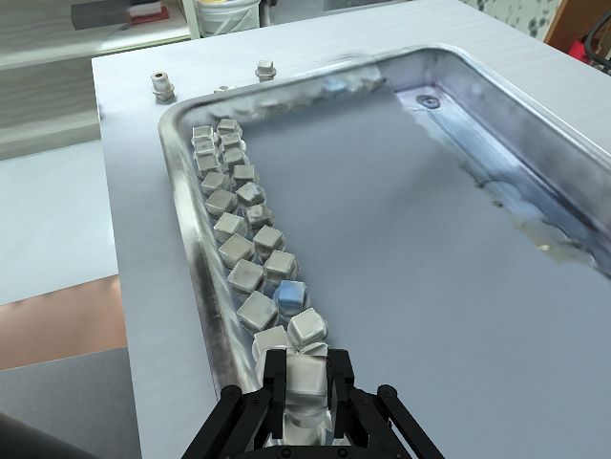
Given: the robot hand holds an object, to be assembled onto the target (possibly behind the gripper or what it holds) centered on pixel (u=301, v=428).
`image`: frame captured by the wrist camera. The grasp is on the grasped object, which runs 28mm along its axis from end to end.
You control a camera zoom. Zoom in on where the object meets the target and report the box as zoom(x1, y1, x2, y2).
zoom(230, 339, 350, 459)
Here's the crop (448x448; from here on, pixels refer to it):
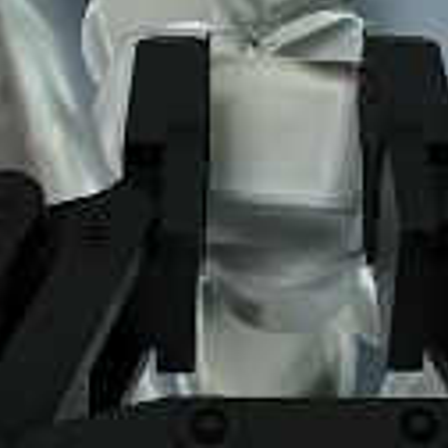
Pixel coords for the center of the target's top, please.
[265, 335]
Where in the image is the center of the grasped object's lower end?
[284, 261]
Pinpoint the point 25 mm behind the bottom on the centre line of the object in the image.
[281, 141]
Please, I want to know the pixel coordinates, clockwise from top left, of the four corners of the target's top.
[195, 274], [320, 257], [339, 399], [207, 418]
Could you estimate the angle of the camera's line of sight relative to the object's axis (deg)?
30 degrees
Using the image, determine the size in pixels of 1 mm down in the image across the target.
7.8
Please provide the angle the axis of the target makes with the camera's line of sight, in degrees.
13 degrees
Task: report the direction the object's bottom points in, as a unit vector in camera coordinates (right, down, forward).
[0.01, 0.83, 0.56]
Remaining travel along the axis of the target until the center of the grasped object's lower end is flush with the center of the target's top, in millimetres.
Unclear from nearly end-on: about 25 to 48 mm. A look from the side would help.
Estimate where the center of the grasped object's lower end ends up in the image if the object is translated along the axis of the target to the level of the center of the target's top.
[285, 320]
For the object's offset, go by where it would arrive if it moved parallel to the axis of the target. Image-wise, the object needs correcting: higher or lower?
Lower
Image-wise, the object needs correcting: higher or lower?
Lower
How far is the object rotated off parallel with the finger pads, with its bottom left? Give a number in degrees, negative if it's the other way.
-3
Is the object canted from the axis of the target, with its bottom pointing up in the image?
no
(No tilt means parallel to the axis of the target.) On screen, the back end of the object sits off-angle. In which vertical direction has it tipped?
Up
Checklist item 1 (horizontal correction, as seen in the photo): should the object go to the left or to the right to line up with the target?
Left
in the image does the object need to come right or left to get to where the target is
left
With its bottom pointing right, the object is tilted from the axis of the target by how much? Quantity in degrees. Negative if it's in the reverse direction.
0
